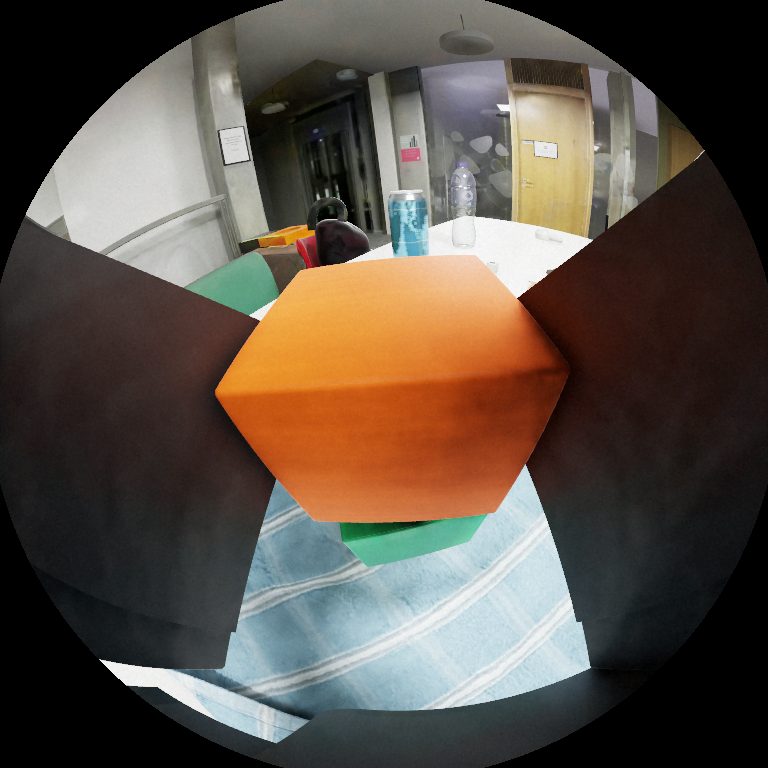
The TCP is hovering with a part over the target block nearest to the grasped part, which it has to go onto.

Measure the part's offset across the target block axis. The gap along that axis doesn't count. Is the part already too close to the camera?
Yes

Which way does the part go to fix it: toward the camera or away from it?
Away from the camera, 2.1 mm.

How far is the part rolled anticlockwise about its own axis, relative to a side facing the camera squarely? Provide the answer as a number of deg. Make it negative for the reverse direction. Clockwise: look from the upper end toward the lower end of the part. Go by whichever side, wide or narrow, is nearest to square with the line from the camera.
-3

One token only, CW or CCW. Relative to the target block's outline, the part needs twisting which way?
CCW

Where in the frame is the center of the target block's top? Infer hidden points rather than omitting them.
[402, 459]

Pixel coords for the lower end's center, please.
[401, 446]

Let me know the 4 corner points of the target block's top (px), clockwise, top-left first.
[327, 421], [446, 395], [497, 501], [340, 542]

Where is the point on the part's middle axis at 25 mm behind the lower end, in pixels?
[396, 388]

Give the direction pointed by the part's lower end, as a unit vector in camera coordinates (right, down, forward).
[0.10, 0.73, 0.67]

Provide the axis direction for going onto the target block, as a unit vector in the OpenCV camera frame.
[0.10, 0.74, 0.67]

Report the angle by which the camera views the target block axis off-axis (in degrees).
32°

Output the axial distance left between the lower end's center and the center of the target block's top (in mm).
11.1 mm

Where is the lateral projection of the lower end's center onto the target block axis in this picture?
[401, 441]

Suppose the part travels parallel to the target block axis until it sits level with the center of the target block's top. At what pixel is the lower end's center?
[403, 464]
